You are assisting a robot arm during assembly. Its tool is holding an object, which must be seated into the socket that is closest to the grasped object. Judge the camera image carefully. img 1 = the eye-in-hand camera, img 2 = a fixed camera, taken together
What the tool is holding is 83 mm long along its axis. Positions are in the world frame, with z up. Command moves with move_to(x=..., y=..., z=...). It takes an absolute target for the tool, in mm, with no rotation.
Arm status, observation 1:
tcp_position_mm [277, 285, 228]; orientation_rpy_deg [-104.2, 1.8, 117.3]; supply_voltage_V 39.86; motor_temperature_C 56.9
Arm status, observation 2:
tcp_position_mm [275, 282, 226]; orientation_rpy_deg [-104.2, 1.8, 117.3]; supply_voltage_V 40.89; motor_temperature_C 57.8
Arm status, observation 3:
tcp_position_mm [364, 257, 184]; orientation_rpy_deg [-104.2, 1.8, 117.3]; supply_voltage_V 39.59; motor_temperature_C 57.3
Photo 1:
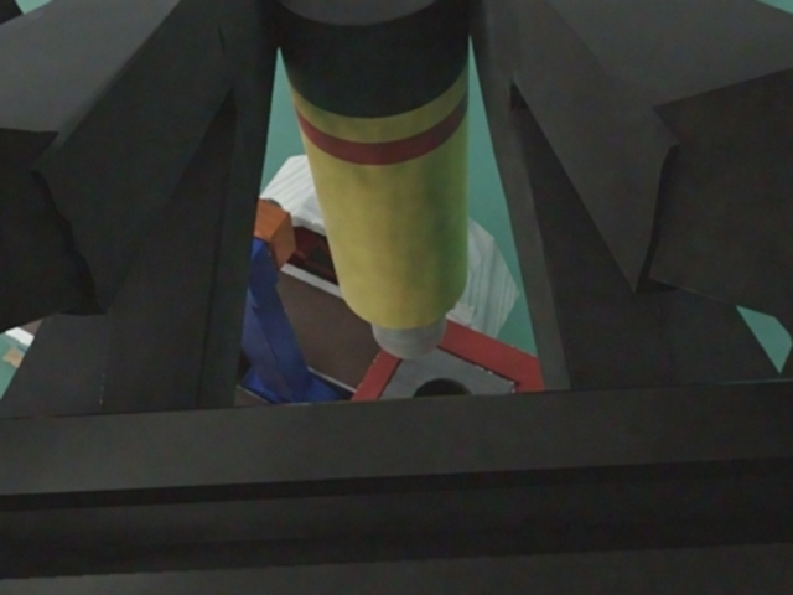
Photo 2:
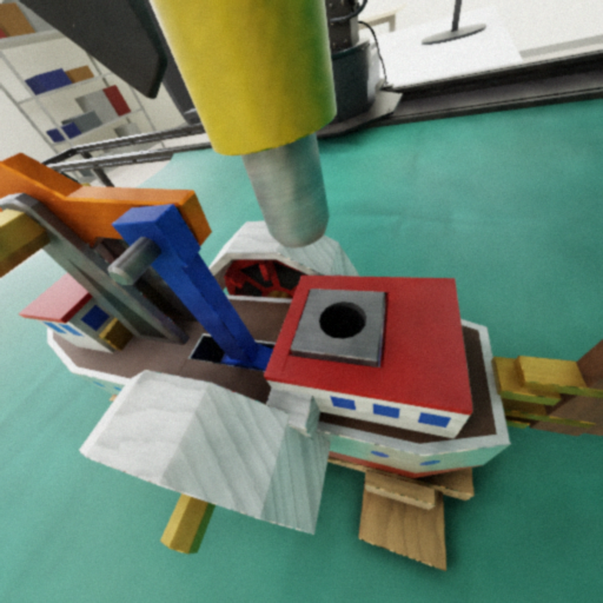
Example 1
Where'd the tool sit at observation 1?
[277, 285, 228]

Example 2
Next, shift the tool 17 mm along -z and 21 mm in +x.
move_to(x=385, y=257, z=167)

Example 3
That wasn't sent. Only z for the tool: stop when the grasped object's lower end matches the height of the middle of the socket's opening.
move_to(x=364, y=257, z=151)
